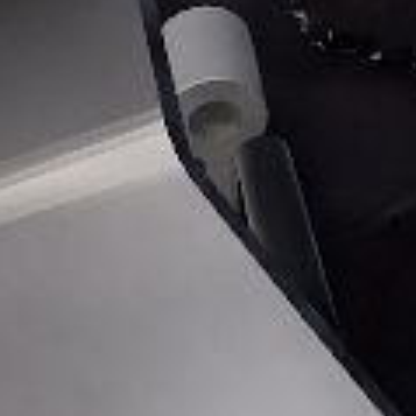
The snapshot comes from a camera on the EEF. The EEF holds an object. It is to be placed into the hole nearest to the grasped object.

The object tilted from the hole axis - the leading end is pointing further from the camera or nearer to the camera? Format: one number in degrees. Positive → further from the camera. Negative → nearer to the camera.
+1

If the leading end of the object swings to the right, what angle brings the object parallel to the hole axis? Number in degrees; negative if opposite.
+1

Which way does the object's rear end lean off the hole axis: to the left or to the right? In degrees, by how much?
right, 1 degree

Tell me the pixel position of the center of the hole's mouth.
(215, 121)

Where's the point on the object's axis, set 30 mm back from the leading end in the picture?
(286, 253)

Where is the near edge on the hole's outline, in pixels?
(211, 100)

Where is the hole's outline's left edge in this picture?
(188, 126)

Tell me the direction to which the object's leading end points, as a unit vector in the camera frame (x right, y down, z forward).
[-0.22, -0.70, 0.68]

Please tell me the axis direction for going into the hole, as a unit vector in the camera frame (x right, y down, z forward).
[-0.20, -0.71, 0.68]

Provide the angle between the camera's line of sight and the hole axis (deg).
42 degrees

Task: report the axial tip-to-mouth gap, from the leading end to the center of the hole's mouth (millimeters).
13.3 mm
